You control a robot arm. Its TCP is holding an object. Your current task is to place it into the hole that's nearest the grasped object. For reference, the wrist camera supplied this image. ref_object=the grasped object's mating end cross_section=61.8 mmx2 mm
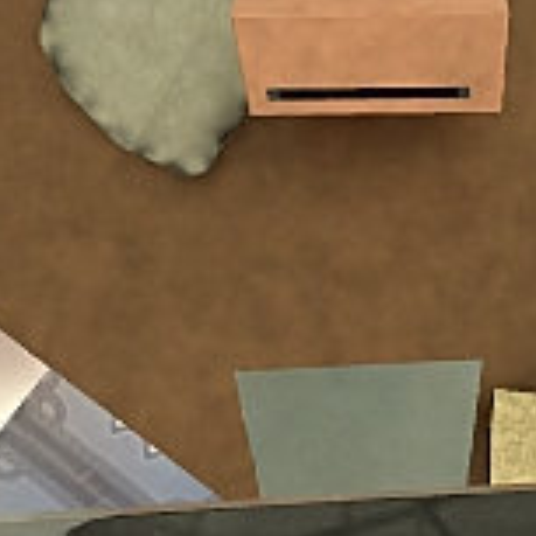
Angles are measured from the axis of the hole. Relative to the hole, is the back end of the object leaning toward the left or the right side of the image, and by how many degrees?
Toward the right side, 3 degrees

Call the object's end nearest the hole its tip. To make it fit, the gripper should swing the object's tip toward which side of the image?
Right

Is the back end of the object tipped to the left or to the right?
right

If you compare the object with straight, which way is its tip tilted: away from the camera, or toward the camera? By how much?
Toward the camera, 3 degrees
